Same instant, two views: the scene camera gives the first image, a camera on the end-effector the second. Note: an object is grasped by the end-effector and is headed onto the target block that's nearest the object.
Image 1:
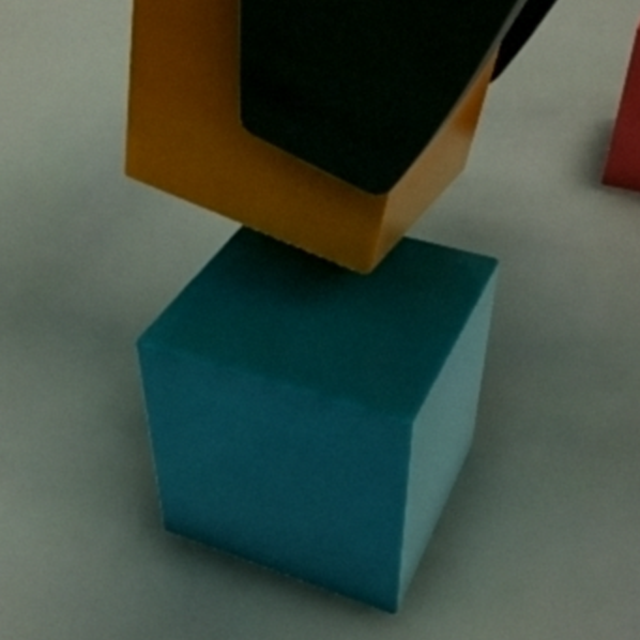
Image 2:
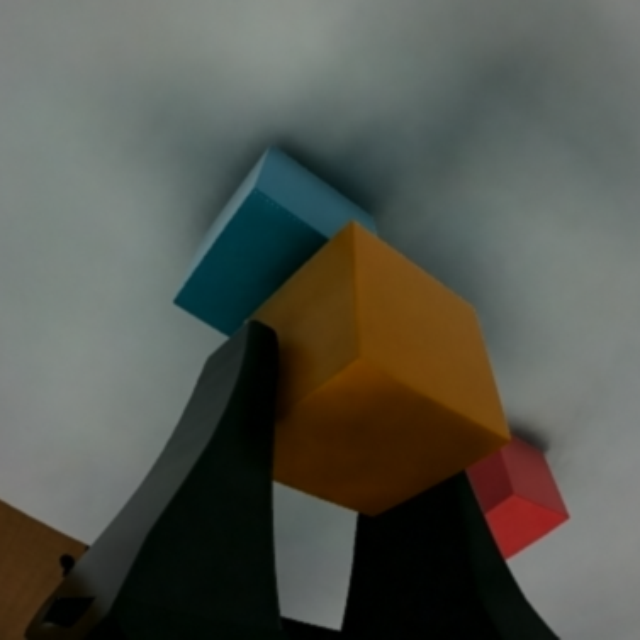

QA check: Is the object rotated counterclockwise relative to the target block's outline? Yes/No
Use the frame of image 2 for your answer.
No
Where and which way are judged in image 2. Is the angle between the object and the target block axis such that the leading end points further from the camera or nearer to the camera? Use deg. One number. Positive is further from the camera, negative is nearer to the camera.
-9
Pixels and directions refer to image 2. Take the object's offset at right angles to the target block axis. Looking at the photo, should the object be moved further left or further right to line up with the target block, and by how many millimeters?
Further left, 20.7 mm
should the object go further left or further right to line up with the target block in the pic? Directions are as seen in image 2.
further left
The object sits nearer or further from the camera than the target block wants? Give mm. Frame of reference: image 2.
Further, 0.7 mm.
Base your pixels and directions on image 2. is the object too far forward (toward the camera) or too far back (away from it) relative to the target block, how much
too far back, 0.7 mm
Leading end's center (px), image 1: [302, 173]
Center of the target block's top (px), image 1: [326, 294]
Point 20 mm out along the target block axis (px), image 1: [328, 171]
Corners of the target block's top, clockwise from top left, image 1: [262, 199], [502, 254], [413, 423], [130, 339]
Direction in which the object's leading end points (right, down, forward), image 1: [-0.14, 0.78, 0.60]
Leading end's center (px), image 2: [359, 315]
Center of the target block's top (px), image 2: [275, 293]
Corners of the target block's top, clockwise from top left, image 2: [253, 186], [388, 279], [295, 378], [169, 304]
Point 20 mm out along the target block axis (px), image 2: [269, 339]
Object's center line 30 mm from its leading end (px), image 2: [364, 416]
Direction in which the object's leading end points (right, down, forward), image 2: [-0.04, -0.56, 0.83]
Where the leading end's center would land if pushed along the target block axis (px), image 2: [357, 297]
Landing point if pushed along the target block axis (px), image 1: [302, 220]
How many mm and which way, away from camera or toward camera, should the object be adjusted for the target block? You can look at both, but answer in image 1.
20.4 mm toward the camera.
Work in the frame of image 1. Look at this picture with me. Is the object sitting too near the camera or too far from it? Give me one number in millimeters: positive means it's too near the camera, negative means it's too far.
-20.4 mm
